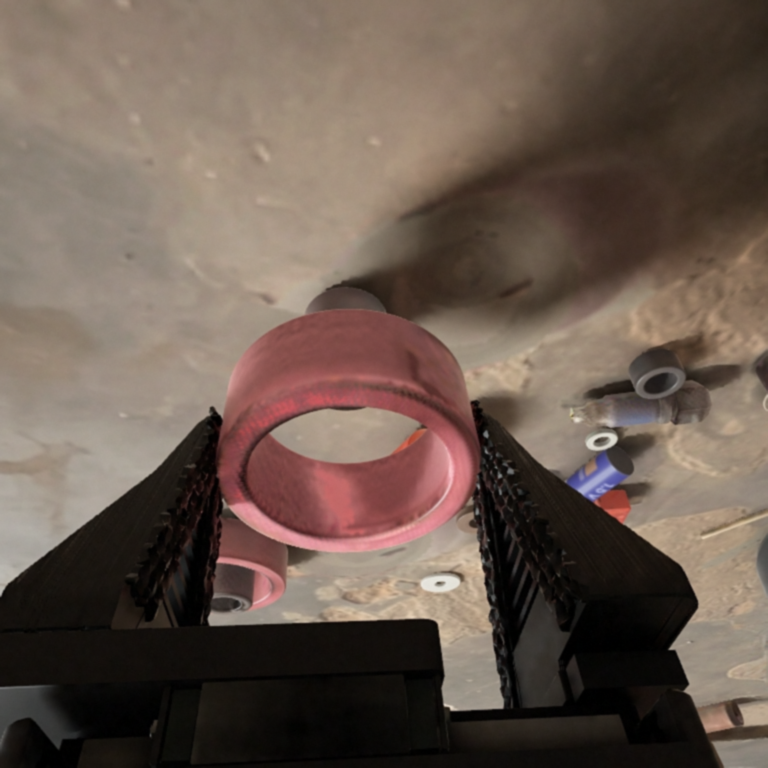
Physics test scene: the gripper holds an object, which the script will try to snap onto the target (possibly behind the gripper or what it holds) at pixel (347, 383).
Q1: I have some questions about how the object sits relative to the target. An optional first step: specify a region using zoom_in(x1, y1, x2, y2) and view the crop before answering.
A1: zoom_in(130, 230, 510, 610)
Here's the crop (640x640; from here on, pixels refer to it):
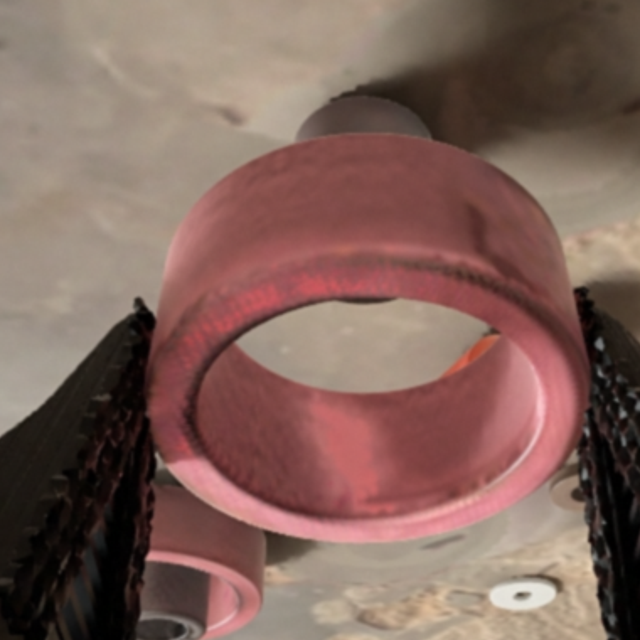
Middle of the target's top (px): [365, 259]
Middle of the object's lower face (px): [367, 291]
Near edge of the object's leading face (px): [364, 129]
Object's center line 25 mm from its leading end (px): [370, 401]
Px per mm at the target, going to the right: 5.5
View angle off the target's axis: 49°
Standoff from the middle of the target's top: 0.0077 m
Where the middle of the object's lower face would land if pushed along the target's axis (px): [367, 258]
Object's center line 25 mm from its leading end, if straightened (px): [370, 412]

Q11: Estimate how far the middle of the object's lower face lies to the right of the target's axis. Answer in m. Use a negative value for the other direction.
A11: 0.0003

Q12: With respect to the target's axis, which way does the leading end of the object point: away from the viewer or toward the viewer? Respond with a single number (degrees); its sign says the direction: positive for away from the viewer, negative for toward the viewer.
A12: 6

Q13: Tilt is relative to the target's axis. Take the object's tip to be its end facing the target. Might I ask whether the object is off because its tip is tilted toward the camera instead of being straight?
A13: No

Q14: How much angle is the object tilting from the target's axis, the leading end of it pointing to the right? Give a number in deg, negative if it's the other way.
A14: 0

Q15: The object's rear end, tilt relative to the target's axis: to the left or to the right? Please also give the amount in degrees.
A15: 0°
